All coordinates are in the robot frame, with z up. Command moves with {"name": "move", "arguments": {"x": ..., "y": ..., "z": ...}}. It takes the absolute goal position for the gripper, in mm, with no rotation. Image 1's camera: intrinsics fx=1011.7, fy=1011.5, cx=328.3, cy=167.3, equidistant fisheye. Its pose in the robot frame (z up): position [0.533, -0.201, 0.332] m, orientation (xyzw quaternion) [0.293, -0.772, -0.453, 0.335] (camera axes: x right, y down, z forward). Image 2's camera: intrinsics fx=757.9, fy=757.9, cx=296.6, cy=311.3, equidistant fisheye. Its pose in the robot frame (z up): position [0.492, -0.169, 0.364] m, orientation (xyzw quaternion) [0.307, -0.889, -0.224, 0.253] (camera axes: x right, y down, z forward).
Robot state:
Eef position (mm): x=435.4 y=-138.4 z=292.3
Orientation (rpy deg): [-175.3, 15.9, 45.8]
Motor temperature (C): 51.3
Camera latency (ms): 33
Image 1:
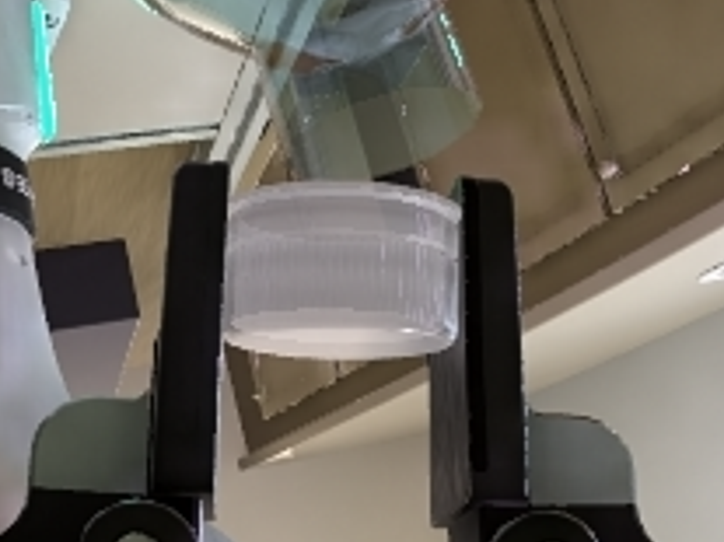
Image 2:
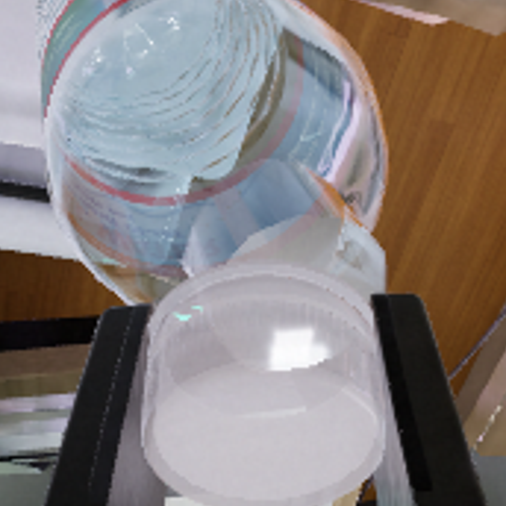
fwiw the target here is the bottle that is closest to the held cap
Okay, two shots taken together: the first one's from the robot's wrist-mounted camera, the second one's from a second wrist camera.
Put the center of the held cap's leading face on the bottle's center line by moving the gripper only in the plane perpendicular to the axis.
{"name": "move", "arguments": {"x": 430.6, "y": -144.3, "z": 292.3}}
